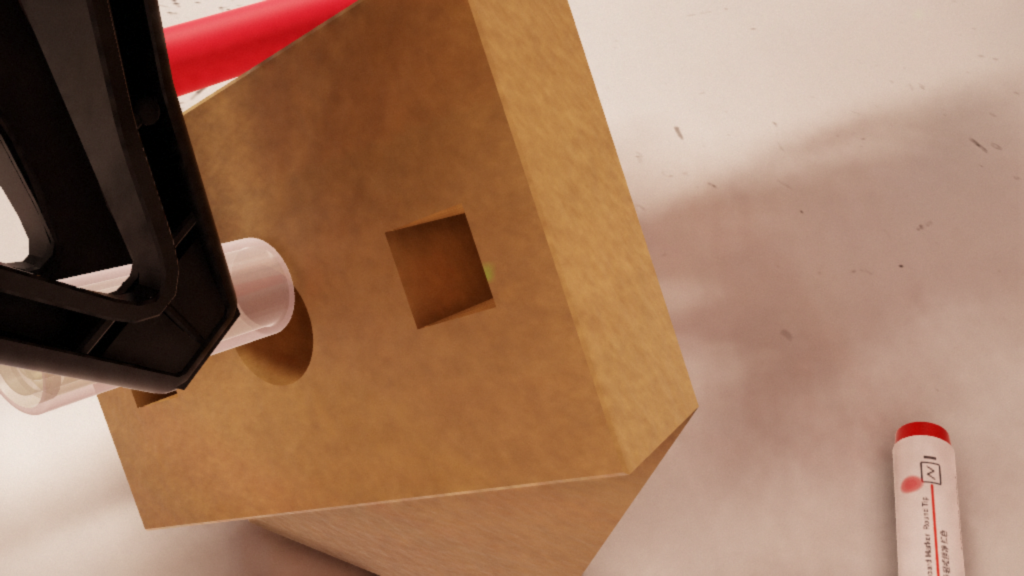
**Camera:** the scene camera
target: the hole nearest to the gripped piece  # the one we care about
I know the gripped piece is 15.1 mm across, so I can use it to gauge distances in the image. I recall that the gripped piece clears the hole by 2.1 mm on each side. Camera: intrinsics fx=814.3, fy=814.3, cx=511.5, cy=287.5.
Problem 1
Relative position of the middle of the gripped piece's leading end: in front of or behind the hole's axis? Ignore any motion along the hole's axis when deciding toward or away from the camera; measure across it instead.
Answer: In front

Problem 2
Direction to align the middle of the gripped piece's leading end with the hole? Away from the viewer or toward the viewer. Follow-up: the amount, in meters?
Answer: 0.0023 m away

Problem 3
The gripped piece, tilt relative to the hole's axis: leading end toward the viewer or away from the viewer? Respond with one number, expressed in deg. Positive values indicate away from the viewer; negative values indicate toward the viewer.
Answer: 0

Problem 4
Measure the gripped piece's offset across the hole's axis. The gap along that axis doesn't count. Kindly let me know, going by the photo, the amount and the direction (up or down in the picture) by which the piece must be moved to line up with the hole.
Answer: Down, 6.1 mm
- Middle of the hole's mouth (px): (267, 325)
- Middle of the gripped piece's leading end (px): (259, 286)
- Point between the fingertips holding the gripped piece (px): (151, 332)
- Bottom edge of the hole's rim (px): (287, 385)
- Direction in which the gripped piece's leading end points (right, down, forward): [0.53, -0.22, 0.82]
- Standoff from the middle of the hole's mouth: 0.0010 m
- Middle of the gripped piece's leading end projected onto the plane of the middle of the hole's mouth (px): (264, 285)
